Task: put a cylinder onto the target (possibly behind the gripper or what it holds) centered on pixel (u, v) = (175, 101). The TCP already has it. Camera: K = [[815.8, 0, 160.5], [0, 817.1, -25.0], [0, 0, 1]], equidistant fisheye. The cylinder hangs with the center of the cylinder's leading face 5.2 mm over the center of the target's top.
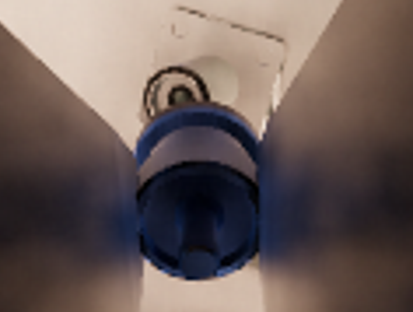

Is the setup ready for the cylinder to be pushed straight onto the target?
Not yet. Tilt the cylinder's tail end 16° to the left and 12° toward the top of the picture, pivoting on its leading end. Shift the cylinder 0.0044 m to the left and 0.0056 m toward the top of the picture. Then slide it straight on.
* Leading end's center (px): (198, 158)
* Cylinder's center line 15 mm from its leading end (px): (199, 223)
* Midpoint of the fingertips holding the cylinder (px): (191, 194)
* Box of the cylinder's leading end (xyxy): [133, 98, 262, 214]
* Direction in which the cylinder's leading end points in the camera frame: [0.04, -0.21, 0.98]
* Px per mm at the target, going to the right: 8.0
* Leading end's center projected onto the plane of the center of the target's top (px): (210, 149)
